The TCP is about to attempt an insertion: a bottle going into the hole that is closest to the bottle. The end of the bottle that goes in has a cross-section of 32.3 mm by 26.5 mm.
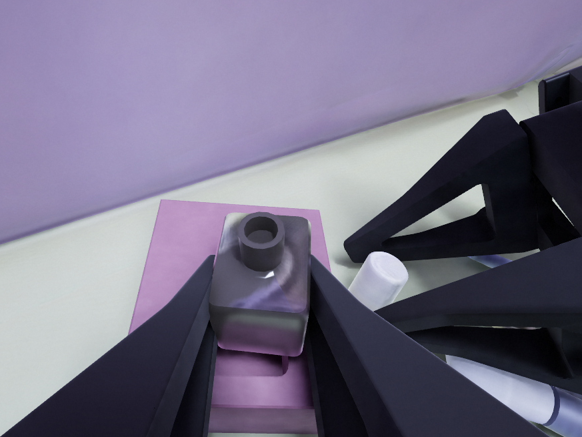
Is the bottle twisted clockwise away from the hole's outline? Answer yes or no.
Yes

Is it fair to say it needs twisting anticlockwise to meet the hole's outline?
Yes

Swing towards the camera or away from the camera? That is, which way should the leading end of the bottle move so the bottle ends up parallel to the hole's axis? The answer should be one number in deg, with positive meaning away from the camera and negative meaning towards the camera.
-4.0

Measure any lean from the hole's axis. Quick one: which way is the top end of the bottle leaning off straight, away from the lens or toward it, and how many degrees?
Toward the lens, 4.0°

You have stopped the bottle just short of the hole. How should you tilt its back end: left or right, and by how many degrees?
Right, 5.8°

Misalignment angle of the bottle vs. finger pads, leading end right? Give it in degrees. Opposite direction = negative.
0.4

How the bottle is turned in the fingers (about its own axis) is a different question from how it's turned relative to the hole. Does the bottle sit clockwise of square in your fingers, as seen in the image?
Yes

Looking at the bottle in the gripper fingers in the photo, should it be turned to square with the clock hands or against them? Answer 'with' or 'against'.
against

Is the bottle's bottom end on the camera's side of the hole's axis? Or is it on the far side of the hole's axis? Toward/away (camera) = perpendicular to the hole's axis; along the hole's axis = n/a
Far side

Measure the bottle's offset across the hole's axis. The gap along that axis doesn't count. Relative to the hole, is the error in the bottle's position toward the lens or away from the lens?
Away from the lens

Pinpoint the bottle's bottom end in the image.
(263, 305)

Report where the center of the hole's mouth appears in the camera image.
(239, 317)

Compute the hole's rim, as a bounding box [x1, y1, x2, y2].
[185, 267, 290, 377]

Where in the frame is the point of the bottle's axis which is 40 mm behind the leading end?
(266, 232)

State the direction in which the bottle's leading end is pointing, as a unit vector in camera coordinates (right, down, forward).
[0.00, 0.68, 0.73]

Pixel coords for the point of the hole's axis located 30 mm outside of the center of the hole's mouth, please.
(248, 265)

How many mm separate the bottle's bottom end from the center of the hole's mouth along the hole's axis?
3.1 mm

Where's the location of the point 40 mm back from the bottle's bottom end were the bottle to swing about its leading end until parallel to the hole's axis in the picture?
(283, 227)

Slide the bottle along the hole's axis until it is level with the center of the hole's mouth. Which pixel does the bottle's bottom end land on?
(262, 309)
